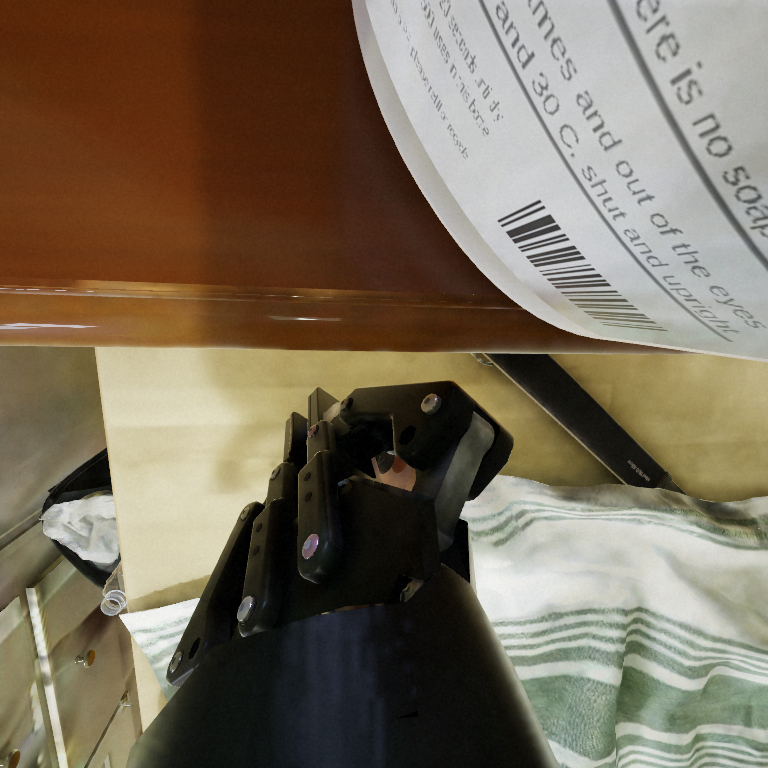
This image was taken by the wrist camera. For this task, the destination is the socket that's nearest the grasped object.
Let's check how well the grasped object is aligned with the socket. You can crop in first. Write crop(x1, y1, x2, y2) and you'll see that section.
crop(340, 420, 440, 520)
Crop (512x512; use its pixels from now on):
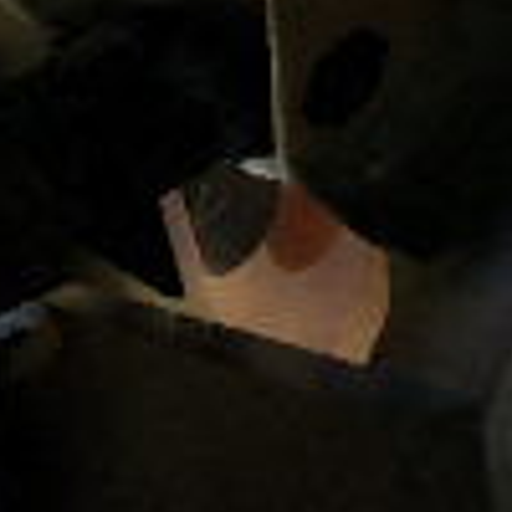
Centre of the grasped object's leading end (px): [247, 225]
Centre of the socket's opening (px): [307, 201]
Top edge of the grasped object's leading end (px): [278, 168]
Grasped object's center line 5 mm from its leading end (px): [213, 202]
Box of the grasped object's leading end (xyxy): [204, 168, 292, 284]
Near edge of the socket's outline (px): [346, 214]
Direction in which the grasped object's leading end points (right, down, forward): [0.73, 0.55, 0.41]
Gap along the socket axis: 3.9 mm
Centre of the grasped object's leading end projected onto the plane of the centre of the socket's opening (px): [277, 235]
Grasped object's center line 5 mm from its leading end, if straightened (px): [209, 211]
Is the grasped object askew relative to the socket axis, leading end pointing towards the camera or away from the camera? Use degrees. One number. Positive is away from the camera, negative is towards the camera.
0
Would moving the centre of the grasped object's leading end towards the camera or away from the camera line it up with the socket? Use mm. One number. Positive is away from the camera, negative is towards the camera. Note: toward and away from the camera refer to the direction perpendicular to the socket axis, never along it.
-3.6
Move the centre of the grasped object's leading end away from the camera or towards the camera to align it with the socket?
Towards
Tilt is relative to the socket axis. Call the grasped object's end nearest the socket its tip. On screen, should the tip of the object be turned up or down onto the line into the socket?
up
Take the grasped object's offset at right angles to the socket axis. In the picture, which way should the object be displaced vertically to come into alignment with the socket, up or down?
Up
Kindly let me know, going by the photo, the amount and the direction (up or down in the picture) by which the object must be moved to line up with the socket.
Up, 4.4 mm
